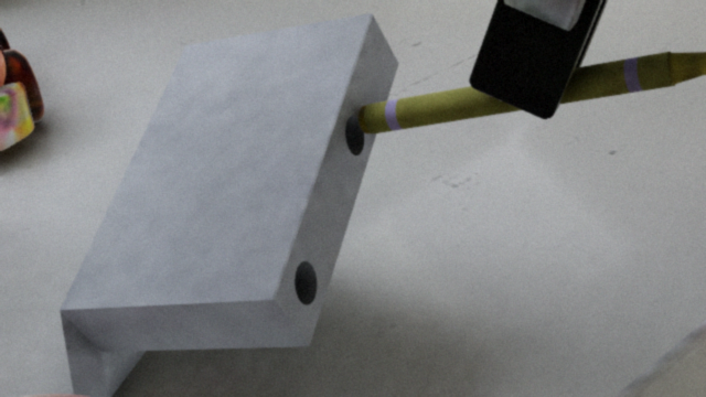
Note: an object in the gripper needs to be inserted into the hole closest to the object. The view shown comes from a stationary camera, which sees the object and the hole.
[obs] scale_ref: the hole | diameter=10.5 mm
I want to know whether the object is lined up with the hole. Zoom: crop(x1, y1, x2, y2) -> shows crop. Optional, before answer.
crop(310, 60, 480, 230)
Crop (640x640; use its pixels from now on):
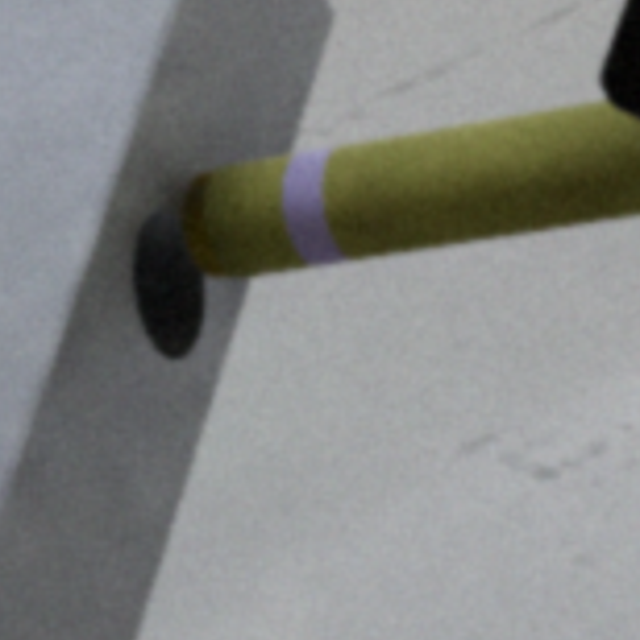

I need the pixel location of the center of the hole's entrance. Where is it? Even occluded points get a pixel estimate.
[169, 284]

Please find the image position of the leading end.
[205, 226]

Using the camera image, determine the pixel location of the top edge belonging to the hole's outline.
[160, 208]

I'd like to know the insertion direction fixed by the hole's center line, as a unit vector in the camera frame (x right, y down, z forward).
[-0.88, 0.08, 0.47]

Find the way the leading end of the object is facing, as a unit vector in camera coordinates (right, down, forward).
[-0.87, 0.11, 0.48]

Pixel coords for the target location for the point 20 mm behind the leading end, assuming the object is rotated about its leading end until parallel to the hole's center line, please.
[469, 193]

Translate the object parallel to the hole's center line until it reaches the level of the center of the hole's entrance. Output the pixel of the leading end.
[198, 227]

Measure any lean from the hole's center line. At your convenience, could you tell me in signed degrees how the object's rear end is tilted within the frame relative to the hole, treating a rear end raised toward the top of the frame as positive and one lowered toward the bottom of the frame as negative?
+2°

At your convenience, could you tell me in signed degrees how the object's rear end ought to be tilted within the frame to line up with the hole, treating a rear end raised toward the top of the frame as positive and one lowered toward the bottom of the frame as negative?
-2°

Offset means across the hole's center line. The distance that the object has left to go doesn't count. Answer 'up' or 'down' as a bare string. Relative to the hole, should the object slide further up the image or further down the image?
down

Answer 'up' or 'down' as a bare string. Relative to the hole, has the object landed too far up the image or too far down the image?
up

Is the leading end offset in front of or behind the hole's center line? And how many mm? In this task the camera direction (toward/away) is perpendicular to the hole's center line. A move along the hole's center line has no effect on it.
Behind, 5 mm

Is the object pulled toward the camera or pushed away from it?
pushed

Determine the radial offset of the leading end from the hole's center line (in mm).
7 mm
